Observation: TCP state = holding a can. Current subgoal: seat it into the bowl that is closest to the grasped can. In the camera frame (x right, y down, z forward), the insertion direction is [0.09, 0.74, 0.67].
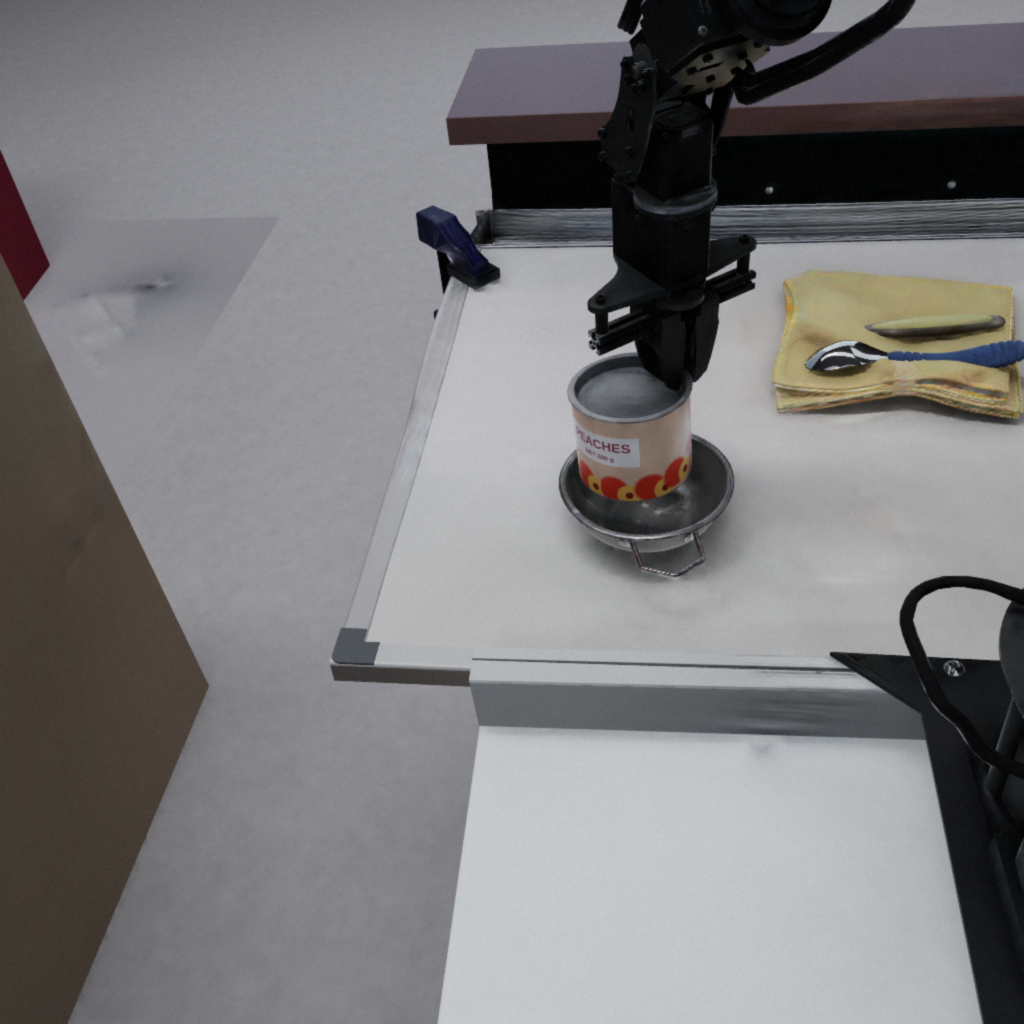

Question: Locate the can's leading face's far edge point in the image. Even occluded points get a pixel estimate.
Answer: [635, 432]
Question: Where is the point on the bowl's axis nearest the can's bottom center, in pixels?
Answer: [645, 473]
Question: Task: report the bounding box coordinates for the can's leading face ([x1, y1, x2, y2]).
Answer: [579, 432, 691, 502]
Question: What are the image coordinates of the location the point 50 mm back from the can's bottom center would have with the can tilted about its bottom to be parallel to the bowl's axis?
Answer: [634, 395]
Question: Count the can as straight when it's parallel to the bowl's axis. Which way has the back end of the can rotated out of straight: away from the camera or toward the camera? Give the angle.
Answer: Away from the camera, 1.6°
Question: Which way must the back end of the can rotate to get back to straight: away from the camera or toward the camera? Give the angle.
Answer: Toward the camera, 1.6°
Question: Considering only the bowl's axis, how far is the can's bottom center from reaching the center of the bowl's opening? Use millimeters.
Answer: 4 mm
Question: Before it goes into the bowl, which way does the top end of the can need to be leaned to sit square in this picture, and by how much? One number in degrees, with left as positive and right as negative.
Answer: -2.3°
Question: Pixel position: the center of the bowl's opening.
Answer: [645, 478]
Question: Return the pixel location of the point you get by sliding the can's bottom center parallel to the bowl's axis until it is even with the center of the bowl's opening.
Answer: [635, 471]
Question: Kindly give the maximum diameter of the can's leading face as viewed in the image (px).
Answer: 112 px
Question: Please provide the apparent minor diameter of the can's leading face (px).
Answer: 69 px
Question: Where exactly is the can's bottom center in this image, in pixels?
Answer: [635, 466]
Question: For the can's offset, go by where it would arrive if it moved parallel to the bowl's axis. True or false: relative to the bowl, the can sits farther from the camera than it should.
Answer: True
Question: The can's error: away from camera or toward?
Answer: Away from the camera.
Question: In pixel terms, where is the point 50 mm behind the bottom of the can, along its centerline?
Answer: [630, 393]
